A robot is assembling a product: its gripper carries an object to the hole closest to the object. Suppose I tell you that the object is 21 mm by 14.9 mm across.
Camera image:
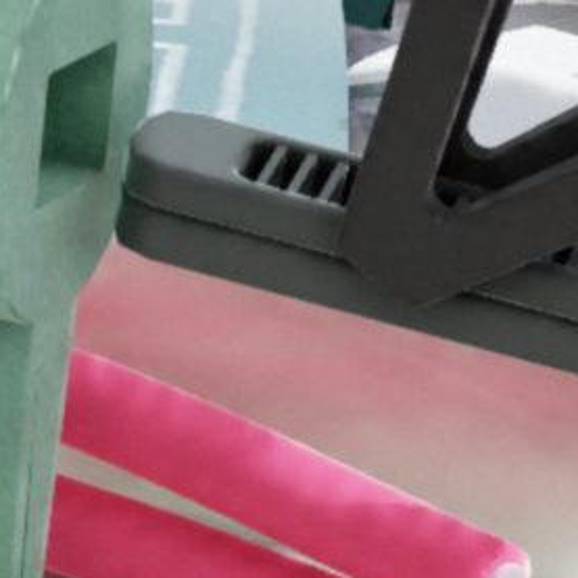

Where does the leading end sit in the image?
(126, 172)
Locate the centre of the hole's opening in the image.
(77, 123)
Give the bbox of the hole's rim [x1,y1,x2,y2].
[34, 38, 118, 211]
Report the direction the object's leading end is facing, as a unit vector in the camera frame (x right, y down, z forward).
[-0.96, -0.26, 0.08]
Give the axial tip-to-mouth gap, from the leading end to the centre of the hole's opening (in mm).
6.6 mm
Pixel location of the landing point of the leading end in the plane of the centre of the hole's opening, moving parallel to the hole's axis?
(83, 163)
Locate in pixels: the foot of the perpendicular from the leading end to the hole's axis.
(121, 133)
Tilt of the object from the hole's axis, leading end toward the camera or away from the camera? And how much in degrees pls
Toward, 9.3 deg
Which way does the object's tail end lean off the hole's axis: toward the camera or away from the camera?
Away
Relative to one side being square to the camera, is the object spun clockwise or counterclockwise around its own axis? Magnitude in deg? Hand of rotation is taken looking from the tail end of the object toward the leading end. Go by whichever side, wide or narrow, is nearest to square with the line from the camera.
Counterclockwise, 25.9 deg
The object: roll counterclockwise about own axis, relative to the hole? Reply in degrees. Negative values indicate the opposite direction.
8.1
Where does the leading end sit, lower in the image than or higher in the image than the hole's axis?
Lower
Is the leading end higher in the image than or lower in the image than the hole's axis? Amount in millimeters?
Lower, 5.3 mm
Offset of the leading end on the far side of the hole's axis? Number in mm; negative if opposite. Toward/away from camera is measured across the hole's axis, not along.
5.9
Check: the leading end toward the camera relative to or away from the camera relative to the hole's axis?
Away
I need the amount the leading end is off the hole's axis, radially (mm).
7.9 mm
